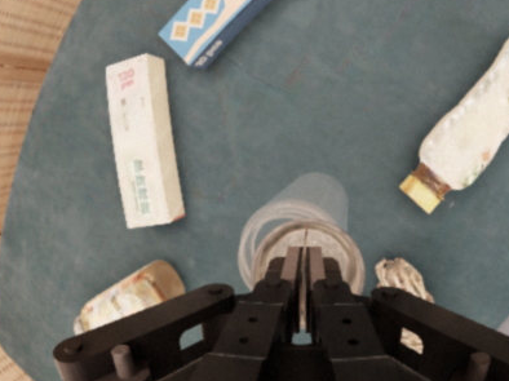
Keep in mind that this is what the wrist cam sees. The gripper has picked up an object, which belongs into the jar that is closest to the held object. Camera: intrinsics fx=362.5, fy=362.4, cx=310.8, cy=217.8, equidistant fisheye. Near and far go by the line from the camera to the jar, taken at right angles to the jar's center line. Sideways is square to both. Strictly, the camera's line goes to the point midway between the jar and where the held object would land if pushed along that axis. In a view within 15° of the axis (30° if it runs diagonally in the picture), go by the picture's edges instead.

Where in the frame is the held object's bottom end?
[307, 269]
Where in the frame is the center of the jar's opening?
[286, 263]
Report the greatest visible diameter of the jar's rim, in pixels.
93
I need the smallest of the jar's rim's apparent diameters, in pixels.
84
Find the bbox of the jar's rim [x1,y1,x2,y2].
[241, 218, 333, 305]
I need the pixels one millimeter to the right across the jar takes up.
1.8
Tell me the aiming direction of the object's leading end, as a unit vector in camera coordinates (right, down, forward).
[-0.01, -0.07, 1.00]
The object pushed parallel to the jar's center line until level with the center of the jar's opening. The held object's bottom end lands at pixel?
[313, 251]
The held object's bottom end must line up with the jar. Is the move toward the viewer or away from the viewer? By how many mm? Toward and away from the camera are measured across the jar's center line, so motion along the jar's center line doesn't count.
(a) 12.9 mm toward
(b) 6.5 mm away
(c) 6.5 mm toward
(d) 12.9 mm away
d
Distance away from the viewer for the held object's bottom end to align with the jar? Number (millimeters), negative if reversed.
12.9
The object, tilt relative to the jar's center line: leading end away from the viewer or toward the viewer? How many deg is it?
11 deg away
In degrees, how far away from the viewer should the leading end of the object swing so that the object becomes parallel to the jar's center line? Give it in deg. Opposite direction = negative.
-11
